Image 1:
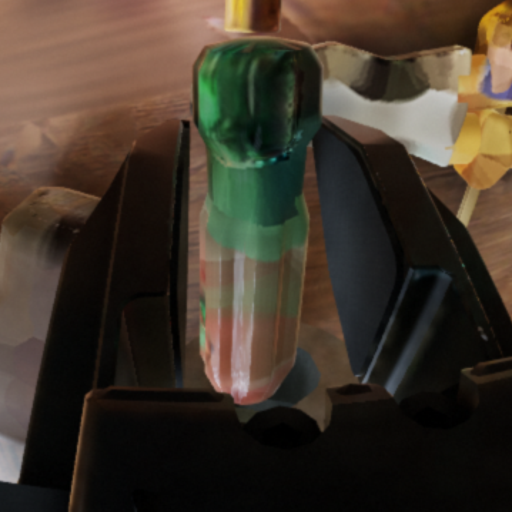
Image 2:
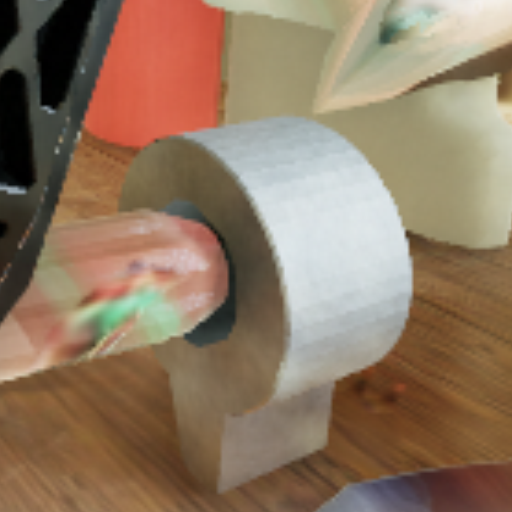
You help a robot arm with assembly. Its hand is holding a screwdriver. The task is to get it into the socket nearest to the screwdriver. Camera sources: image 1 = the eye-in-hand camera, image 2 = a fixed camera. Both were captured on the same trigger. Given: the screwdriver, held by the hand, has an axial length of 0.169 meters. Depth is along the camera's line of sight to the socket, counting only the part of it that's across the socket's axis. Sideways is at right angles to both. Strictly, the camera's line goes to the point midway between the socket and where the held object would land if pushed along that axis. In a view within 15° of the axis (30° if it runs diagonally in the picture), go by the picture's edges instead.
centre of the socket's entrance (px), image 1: (265, 374)
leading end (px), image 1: (245, 385)
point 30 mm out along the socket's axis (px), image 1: (267, 276)
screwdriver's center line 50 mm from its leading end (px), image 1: (256, 203)
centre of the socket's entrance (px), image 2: (188, 272)
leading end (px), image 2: (204, 264)
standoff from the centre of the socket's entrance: 1 mm
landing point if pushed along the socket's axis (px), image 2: (207, 263)
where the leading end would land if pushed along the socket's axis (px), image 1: (245, 387)
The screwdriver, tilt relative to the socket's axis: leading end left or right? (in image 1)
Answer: left
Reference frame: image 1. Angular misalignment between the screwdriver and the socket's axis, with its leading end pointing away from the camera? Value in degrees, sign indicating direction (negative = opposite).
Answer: 0
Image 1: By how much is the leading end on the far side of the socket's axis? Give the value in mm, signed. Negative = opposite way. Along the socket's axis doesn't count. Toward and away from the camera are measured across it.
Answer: -5
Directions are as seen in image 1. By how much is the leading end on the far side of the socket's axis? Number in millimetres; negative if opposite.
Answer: -5
